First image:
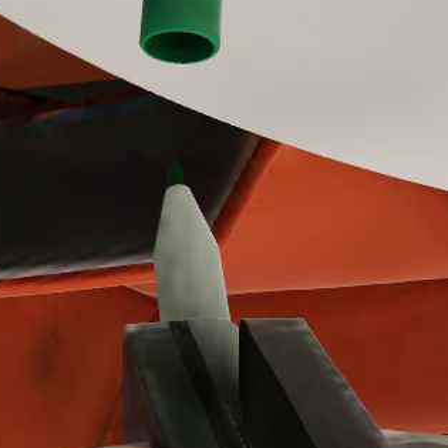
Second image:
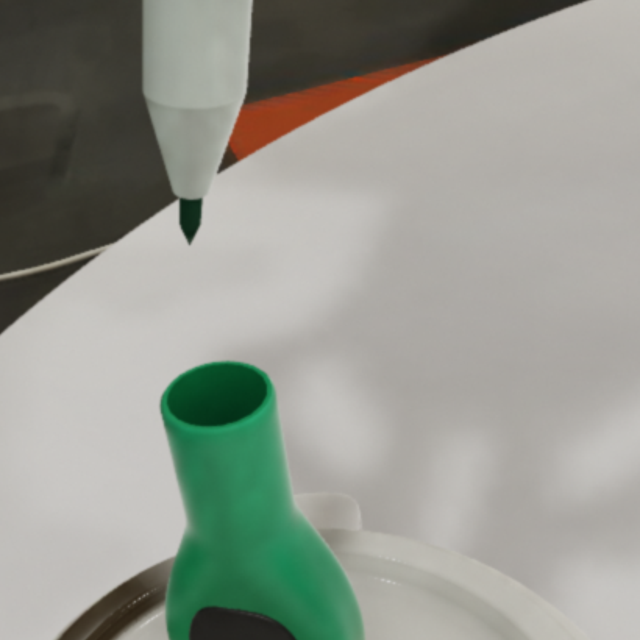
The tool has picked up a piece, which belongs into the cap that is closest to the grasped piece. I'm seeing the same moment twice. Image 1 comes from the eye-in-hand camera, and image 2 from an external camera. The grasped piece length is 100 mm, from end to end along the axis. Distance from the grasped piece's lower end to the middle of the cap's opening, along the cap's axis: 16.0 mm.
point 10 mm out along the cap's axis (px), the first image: (174, 115)
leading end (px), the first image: (172, 155)
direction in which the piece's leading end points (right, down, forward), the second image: [0.04, 0.86, 0.51]
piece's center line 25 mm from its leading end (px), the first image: (196, 334)
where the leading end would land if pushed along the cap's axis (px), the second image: (218, 391)
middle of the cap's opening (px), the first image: (179, 47)
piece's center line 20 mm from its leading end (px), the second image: (196, 16)
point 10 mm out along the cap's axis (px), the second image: (198, 306)
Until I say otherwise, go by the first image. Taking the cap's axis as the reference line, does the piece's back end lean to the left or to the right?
right
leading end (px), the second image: (189, 245)
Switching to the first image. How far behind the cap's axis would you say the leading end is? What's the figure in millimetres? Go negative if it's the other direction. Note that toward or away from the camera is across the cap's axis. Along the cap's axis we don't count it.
0
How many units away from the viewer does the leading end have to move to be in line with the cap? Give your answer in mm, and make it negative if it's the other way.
0
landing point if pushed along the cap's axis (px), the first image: (180, 45)
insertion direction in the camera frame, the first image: [0.13, -0.92, 0.37]
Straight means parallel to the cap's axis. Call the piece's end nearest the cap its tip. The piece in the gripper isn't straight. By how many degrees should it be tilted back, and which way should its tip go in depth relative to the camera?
6°, tip toward the camera
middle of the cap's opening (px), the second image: (216, 394)
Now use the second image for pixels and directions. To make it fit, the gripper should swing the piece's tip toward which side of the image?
Right
